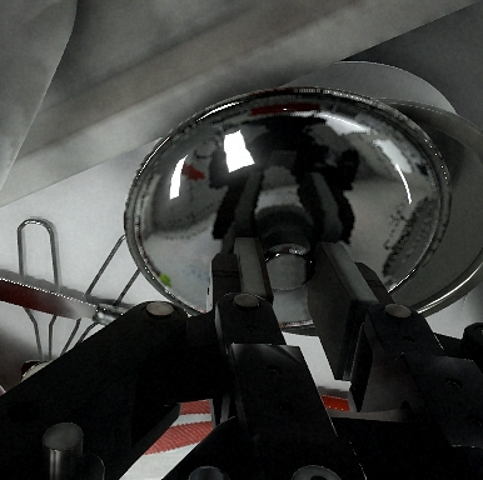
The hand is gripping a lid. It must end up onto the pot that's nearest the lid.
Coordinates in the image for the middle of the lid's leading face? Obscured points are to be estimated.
x=280, y=226
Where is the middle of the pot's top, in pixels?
x=344, y=242
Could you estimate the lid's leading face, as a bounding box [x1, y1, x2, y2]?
[124, 84, 449, 324]
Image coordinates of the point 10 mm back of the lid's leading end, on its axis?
x=283, y=249
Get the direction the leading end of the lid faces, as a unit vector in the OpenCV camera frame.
[0.06, -0.69, 0.72]
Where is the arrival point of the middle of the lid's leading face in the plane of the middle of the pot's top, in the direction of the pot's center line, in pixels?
x=280, y=220
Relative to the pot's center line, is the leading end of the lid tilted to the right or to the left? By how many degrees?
1° left
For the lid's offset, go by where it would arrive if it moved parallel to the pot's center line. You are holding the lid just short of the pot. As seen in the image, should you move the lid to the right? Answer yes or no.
Yes
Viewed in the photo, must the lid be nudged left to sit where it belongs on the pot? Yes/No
No
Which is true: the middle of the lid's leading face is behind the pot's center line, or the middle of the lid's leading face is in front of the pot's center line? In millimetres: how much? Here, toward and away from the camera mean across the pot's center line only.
12.8 mm in front
